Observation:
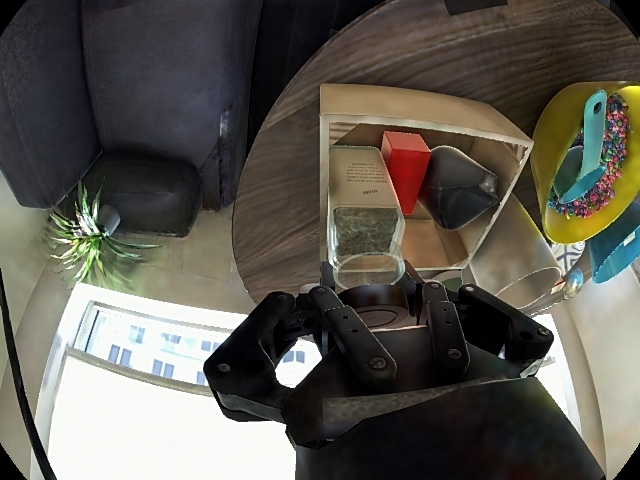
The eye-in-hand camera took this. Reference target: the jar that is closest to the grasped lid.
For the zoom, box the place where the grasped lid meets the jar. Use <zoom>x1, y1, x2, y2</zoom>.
<zoom>310, 250, 440, 380</zoom>
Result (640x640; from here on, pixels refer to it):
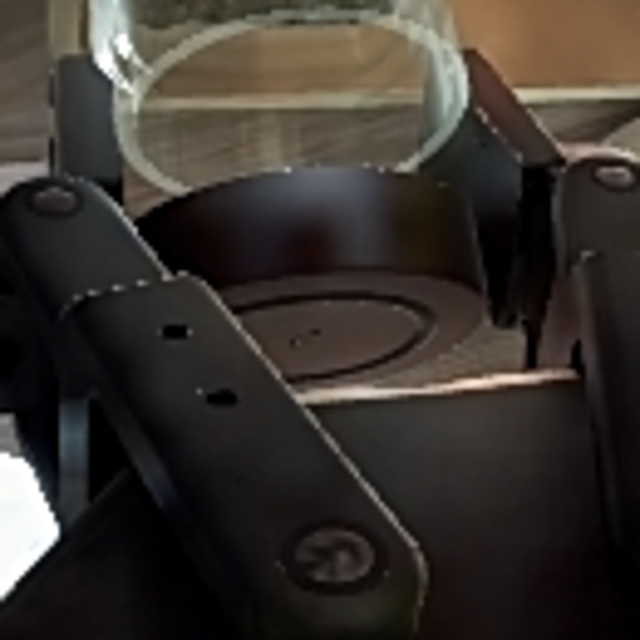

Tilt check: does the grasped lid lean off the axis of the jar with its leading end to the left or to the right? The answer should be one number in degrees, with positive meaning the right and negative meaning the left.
1

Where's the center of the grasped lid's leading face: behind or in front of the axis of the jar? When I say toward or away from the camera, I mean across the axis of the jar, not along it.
Behind

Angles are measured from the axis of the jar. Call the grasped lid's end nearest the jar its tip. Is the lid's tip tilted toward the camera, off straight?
Yes.

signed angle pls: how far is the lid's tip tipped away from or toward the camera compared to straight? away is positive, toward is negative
-4°

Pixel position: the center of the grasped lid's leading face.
[293, 247]

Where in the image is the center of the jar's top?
[294, 119]

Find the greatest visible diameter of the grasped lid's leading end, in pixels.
362

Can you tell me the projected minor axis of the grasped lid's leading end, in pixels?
142

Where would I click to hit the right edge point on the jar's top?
[470, 92]

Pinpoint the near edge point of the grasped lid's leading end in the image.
[281, 167]

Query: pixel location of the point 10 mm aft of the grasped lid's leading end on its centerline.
[301, 324]

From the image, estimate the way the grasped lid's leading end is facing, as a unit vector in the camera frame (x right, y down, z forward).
[-0.01, -0.80, 0.60]

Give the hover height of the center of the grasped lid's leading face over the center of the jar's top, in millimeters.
3.1

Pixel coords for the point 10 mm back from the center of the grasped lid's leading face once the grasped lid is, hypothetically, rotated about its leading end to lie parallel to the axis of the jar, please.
[302, 321]

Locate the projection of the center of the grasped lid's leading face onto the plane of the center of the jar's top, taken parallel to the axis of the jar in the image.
[291, 225]

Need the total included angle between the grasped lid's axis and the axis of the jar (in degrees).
5
